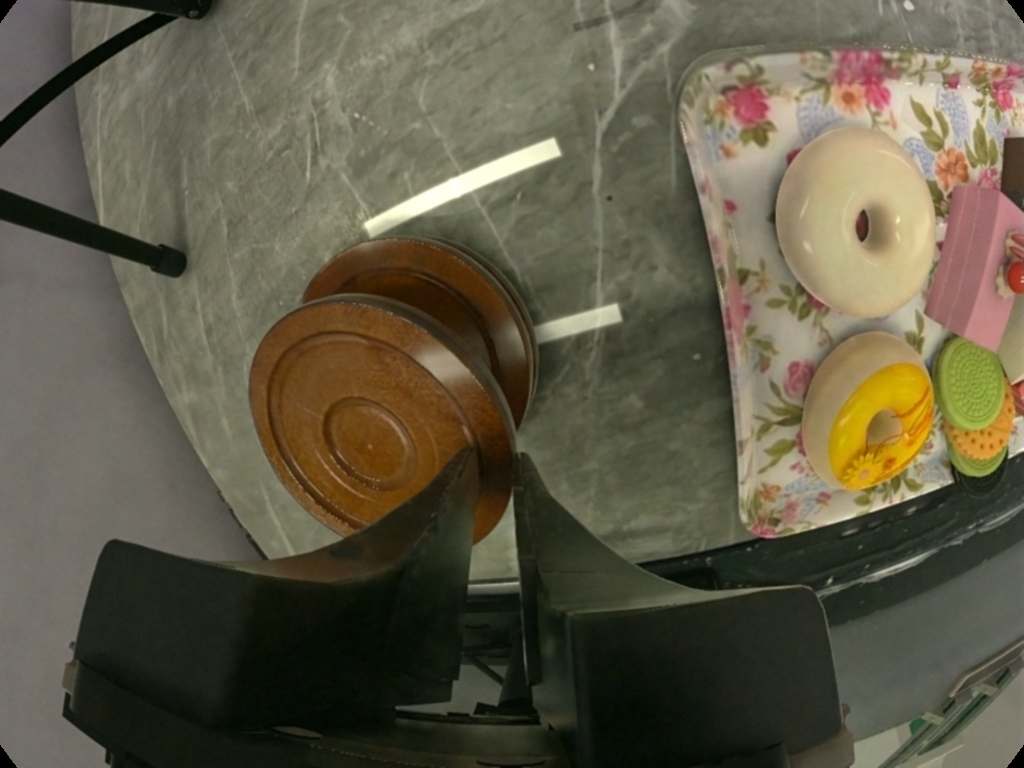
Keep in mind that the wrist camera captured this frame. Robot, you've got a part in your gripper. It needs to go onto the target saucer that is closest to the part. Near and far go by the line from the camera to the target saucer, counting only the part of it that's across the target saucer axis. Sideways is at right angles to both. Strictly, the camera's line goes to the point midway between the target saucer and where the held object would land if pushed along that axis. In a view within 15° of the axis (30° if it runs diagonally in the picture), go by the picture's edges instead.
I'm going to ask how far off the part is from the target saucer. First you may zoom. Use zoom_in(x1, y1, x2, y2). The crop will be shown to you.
zoom_in(240, 100, 690, 550)
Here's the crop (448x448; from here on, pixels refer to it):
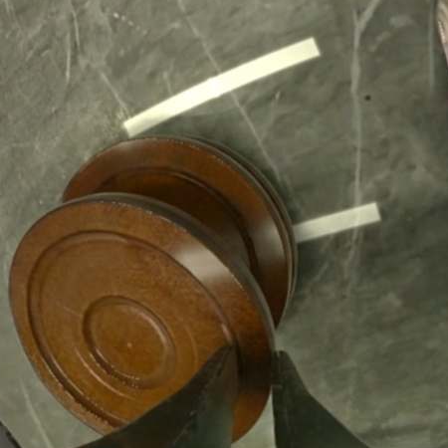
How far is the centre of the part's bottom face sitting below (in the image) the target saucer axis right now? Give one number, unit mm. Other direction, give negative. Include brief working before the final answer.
Leading end at (136, 333), target saucer at (157, 270)
Gap along the axis ≈ 27.7 mm
Pushed straight on, it lands at (164, 301)
Its miss has a component of 26.6 px toward the bottom of the picture
Scale that way ≈ 2.3 px/mm
Offset = 26.6 / 2.3 = 11.6 mm
=> 11.6
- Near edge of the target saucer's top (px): (247, 179)
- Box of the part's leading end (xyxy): [25, 191, 277, 438]
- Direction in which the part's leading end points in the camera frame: [0.20, -0.42, 0.89]
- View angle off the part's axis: 43 degrees
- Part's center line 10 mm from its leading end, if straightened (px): (124, 347)
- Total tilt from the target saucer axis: 0 degrees
